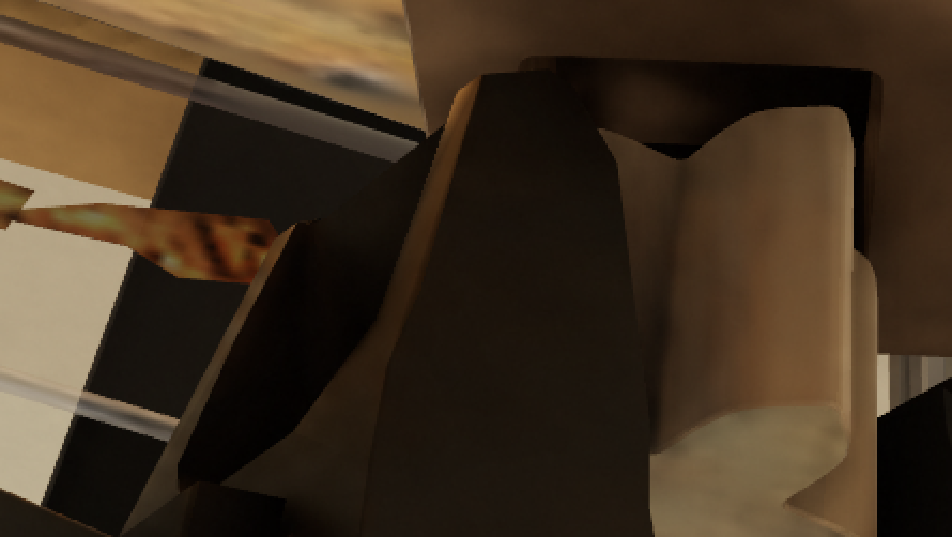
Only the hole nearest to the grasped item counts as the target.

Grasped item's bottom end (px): [698, 218]
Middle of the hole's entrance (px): [701, 178]
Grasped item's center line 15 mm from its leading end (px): [683, 388]
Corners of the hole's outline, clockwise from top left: [515, 53], [886, 69], [864, 288], [541, 274]
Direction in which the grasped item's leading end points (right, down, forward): [0.04, -0.74, 0.67]
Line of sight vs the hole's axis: 49 degrees
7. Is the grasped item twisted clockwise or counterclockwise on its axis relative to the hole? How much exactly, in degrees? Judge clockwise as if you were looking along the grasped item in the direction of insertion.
Counterclockwise, 9 degrees
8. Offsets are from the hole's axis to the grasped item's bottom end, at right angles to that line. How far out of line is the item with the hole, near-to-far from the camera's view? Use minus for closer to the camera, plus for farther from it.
+2.1 mm
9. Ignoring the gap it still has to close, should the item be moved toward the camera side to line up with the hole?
Yes
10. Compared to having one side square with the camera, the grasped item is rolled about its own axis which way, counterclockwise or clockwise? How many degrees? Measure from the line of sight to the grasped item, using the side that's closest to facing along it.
Counterclockwise, 13 degrees
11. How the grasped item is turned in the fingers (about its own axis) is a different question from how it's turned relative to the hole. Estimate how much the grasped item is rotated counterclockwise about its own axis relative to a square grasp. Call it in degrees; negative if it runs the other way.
-35
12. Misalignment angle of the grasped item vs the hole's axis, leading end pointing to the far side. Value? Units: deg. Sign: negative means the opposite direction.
-1
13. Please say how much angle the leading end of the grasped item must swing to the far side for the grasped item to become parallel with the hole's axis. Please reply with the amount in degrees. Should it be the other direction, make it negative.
1
